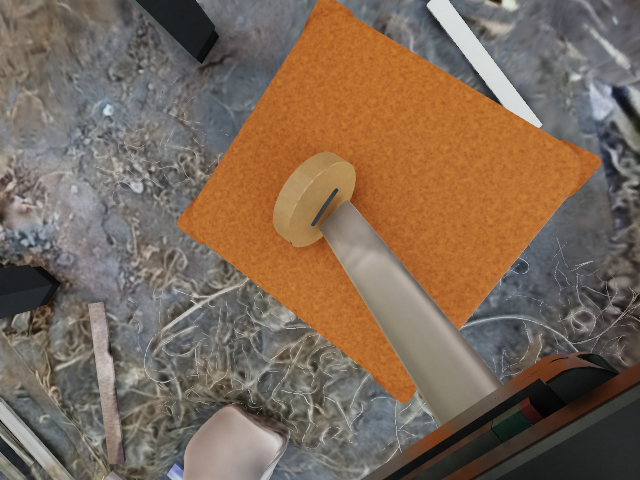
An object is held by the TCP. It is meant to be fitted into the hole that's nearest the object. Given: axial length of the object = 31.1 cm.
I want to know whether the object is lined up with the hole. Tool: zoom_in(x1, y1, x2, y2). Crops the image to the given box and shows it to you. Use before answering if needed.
zoom_in(290, 150, 490, 350)
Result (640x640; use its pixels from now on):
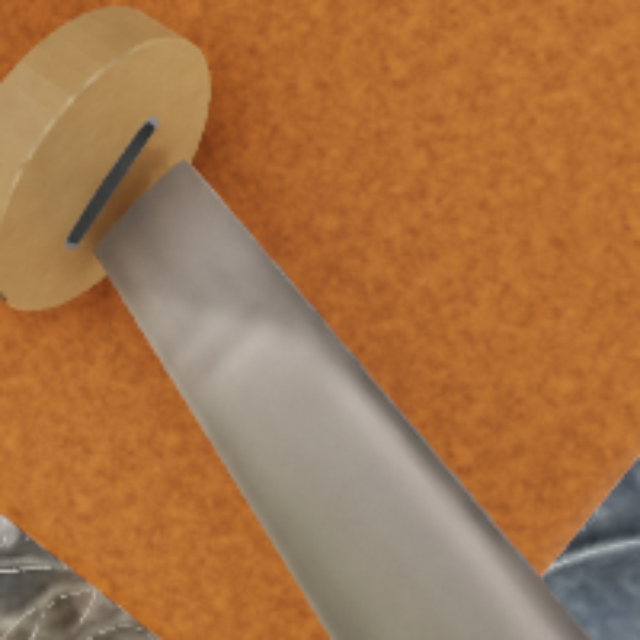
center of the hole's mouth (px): (109, 183)
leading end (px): (140, 208)
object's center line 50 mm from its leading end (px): (248, 360)
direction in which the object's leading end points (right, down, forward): [-0.35, -0.60, 0.72]
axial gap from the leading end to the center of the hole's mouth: 3.9 mm
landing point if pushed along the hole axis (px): (127, 198)
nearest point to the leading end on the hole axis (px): (123, 193)
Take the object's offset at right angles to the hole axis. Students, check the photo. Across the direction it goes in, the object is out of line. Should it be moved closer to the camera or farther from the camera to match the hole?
Closer
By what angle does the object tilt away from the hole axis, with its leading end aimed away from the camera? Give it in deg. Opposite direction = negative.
26
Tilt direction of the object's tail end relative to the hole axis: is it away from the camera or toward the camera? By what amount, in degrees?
toward, 26 degrees
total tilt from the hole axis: 29 degrees
